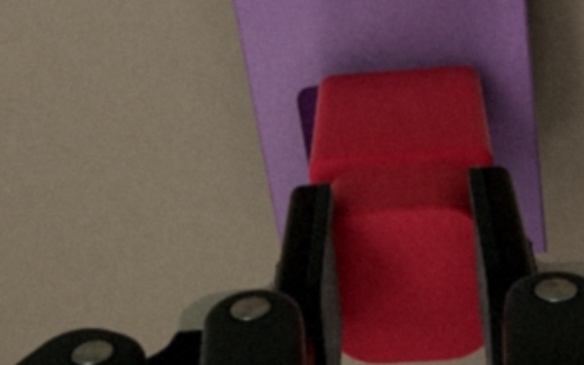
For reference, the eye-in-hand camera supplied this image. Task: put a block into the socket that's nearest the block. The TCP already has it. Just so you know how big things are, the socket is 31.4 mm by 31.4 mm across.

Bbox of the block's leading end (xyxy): [317, 62, 487, 218]
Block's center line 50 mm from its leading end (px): [407, 272]

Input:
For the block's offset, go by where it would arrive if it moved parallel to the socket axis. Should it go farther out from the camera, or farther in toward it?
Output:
Farther out from the camera, 3.8 mm.

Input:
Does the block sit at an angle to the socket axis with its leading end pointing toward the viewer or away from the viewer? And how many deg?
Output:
Away, 5°
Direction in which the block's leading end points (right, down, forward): [0.07, -0.35, 0.94]

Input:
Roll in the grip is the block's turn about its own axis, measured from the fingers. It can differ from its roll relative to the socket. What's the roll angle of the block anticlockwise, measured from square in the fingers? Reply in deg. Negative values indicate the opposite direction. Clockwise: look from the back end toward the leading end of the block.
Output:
0
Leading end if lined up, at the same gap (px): [384, 159]

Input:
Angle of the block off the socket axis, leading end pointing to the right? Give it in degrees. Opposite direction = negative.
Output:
-1

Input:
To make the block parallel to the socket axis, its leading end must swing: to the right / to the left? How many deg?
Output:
Right, 1°
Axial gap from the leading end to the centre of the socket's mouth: 3.8 mm
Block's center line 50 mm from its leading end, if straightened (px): [403, 297]
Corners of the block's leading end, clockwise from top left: [317, 75], [478, 62], [487, 208], [332, 218]

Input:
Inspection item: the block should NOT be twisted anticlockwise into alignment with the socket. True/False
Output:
False
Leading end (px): [403, 143]
